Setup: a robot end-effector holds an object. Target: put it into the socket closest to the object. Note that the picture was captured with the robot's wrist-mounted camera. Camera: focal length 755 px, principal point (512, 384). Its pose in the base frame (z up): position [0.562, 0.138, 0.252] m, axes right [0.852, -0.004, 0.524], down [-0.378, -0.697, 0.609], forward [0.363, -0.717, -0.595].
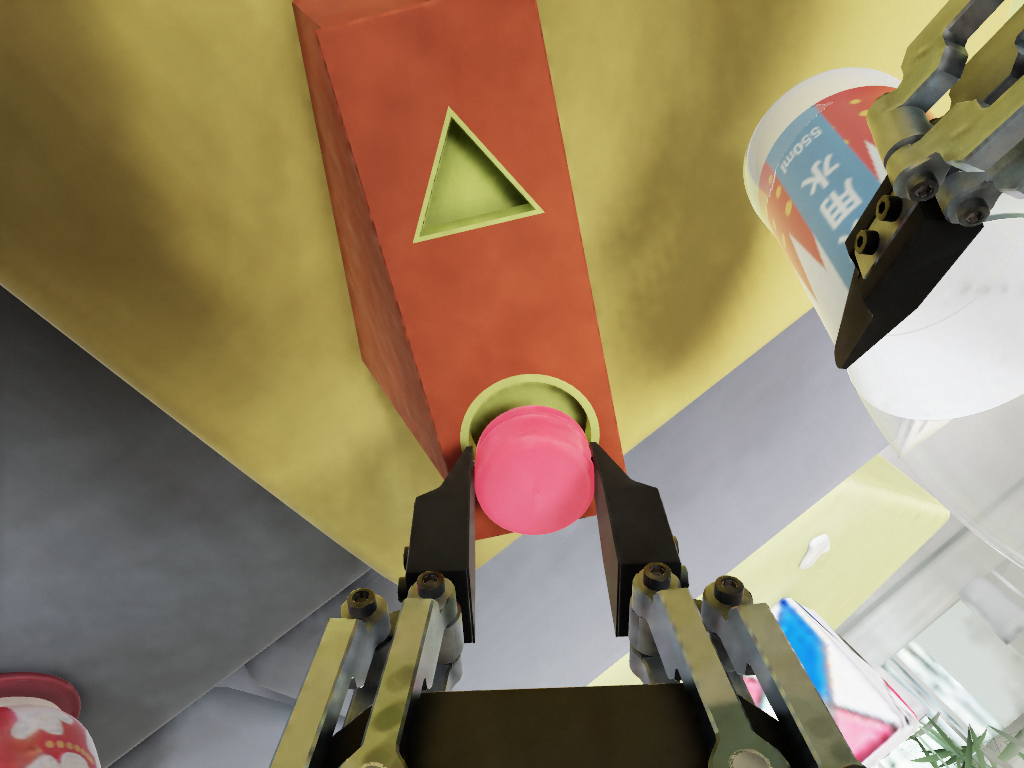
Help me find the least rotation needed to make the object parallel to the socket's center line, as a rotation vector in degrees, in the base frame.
[-3, 0, -2]
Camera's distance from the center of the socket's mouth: 21.7 cm
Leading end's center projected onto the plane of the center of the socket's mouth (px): (531, 444)
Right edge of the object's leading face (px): (588, 447)
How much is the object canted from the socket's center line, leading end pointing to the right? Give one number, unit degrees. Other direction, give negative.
+1
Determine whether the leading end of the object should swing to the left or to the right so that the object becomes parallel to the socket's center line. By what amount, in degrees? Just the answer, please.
Left, 1°
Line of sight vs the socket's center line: 28°
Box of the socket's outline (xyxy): [468, 381, 591, 491]
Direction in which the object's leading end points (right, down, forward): [-0.03, -0.46, 0.89]
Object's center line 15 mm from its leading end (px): (535, 484)
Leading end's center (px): (532, 453)
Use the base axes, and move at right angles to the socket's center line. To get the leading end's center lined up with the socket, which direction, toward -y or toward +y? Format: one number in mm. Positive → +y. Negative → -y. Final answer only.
+2
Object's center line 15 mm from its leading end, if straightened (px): (535, 481)
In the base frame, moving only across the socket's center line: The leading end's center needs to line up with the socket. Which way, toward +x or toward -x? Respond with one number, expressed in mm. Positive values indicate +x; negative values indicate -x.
0
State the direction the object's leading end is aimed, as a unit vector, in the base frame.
[0.47, -0.31, -0.82]
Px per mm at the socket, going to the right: 3.5
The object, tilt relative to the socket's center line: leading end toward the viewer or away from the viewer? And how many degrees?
Toward, 4°
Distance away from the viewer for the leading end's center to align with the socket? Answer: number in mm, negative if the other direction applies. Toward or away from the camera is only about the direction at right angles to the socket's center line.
-2
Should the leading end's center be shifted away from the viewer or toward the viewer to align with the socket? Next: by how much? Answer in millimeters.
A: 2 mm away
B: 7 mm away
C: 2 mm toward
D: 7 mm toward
C
